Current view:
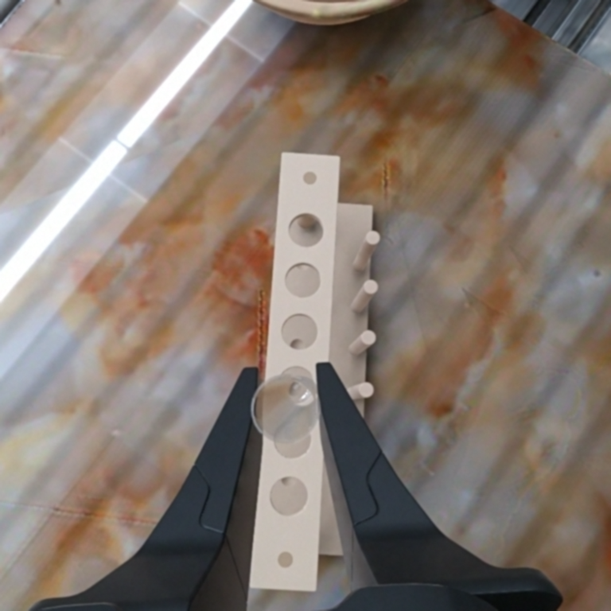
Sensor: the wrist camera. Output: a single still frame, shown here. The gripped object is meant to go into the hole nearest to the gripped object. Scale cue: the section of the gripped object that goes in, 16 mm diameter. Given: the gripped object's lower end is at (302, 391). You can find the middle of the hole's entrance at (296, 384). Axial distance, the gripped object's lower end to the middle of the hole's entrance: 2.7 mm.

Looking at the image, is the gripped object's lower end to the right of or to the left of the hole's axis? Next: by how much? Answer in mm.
3 mm right
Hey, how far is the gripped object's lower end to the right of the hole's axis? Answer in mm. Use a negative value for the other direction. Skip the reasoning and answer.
3
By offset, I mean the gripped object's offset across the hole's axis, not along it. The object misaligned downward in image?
Yes
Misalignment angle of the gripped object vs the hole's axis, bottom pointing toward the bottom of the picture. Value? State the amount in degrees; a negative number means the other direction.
-3
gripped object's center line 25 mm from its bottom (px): (301, 392)
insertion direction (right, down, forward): [-0.03, 0.17, 0.98]
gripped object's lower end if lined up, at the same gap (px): (296, 384)
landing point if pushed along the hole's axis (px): (302, 391)
